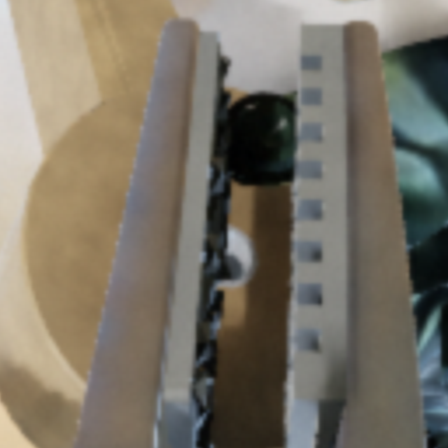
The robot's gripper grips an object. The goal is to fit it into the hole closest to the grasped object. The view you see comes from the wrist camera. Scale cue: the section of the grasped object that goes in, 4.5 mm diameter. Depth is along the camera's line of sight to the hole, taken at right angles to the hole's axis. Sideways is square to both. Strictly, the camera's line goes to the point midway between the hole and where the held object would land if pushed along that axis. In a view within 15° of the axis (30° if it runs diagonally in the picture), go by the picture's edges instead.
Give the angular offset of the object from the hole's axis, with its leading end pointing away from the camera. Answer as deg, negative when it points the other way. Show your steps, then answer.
Leading end at (246, 167)
10 mm back along its center line: (270, 135)
If it were straight, that would be at (282, 122)
The difference has a component of 16.2 px nearer to the camera
At about 7.92 px/mm, that's 16.2 / 7.92 = 2.0 mm
Its rear end leans asin(2.0 / 10) = 12° that way, so its leading end points further from the camera
So: 12
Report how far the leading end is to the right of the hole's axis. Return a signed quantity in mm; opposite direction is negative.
-4.7
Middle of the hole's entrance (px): (225, 255)
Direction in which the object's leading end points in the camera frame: [-0.14, 0.46, 0.87]
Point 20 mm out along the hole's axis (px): (291, 182)
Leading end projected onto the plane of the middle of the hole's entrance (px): (195, 230)
